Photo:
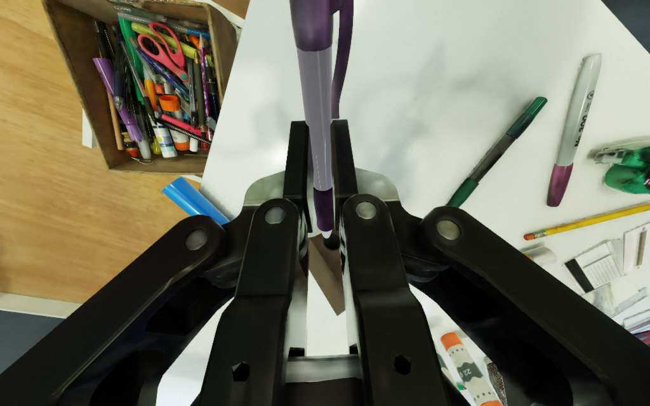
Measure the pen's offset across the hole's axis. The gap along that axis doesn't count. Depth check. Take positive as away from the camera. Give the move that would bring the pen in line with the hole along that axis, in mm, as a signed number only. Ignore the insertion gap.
-1.7
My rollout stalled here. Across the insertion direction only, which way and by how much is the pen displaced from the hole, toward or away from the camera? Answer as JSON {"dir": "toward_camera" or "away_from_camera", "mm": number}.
{"dir": "away_from_camera", "mm": 1.7}
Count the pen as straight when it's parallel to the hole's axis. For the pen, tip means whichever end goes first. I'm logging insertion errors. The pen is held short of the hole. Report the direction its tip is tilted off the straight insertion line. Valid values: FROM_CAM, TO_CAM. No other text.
FROM_CAM
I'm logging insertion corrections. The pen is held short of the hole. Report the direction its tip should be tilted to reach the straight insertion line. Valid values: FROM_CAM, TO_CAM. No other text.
TO_CAM
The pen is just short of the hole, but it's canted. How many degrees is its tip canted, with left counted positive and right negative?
-8.6°
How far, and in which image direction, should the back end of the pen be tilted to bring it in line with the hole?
8.6° to the right
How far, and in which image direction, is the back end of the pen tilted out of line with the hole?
8.6° to the left
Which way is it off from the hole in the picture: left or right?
Left
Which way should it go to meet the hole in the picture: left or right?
Right
